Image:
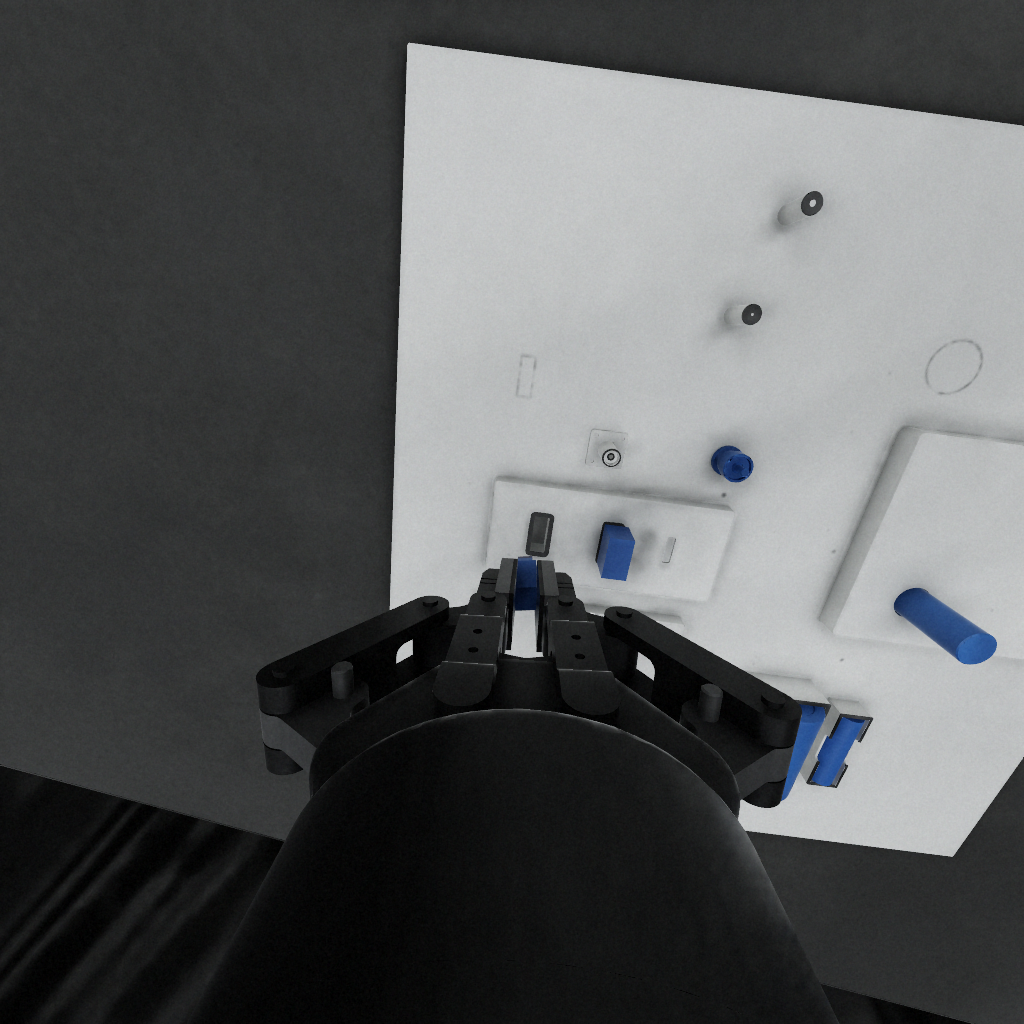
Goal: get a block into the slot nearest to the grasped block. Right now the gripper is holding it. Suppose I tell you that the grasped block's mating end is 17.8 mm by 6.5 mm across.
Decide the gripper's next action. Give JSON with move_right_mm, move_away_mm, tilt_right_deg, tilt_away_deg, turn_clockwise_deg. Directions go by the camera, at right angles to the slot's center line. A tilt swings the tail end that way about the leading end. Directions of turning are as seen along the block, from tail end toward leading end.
{"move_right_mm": 6.4, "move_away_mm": -7.4, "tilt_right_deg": -1, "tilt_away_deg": 9, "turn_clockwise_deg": 11}
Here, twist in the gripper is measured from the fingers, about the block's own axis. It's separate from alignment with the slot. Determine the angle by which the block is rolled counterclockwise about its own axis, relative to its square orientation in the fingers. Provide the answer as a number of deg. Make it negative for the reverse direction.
6
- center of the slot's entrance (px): (539, 534)
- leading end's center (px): (526, 575)
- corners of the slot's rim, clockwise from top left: (534, 516), (550, 518), (544, 553), (529, 551)
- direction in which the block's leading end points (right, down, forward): [0.03, -0.22, 0.98]
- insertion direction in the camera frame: [0.04, -0.36, 0.93]
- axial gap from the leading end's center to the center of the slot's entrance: 27.4 mm
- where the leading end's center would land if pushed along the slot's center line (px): (526, 548)
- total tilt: 9°
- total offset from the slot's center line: 9.8 mm
